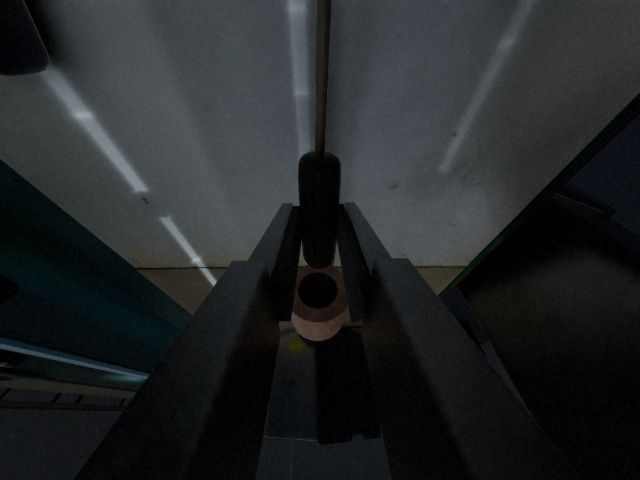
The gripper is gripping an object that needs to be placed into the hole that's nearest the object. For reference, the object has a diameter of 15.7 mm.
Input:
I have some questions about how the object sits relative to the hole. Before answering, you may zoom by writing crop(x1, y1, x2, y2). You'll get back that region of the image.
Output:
crop(210, 140, 400, 330)
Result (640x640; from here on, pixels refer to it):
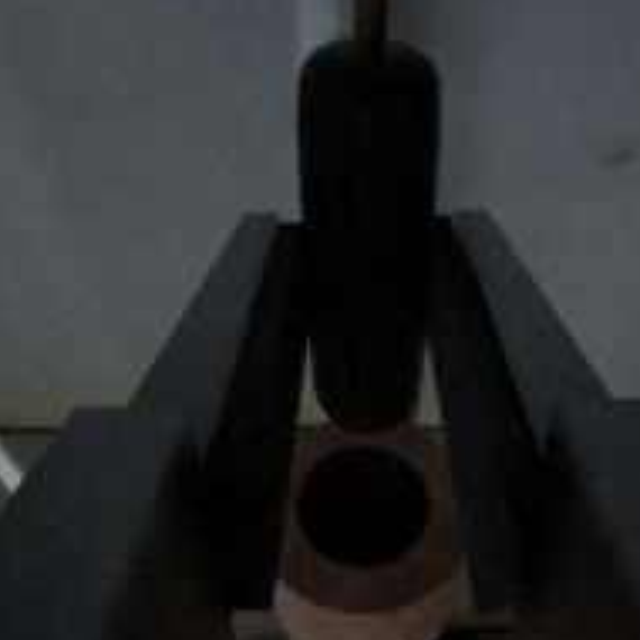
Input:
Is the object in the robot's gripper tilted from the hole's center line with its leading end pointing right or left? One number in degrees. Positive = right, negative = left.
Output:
0
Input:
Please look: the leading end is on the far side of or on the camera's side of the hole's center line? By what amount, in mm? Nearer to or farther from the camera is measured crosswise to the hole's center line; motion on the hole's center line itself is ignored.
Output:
Far side, 6.7 mm
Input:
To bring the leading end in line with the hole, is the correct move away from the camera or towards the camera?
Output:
Towards
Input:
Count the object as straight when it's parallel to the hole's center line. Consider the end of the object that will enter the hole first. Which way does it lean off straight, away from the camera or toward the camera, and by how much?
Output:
Away from the camera, 2°
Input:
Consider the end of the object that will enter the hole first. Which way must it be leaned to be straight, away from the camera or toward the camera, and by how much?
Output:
Toward the camera, 2°
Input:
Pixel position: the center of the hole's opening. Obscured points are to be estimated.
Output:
(363, 502)
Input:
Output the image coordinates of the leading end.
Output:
(366, 403)
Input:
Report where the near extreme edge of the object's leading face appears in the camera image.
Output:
(366, 440)
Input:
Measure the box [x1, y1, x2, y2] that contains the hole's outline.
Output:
[301, 449, 425, 563]
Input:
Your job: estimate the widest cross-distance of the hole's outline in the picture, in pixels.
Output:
125 px
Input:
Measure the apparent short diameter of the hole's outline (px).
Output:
112 px
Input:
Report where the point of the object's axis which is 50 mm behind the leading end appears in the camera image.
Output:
(368, 91)
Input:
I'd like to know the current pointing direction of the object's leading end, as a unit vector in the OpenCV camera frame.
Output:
[-0.01, 0.66, 0.75]
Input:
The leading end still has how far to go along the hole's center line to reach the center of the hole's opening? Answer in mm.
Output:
18.5 mm
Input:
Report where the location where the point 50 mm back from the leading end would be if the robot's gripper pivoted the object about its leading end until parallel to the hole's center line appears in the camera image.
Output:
(369, 83)
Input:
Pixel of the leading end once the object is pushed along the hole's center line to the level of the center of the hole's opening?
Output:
(365, 467)
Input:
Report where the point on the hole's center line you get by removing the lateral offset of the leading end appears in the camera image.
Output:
(363, 440)
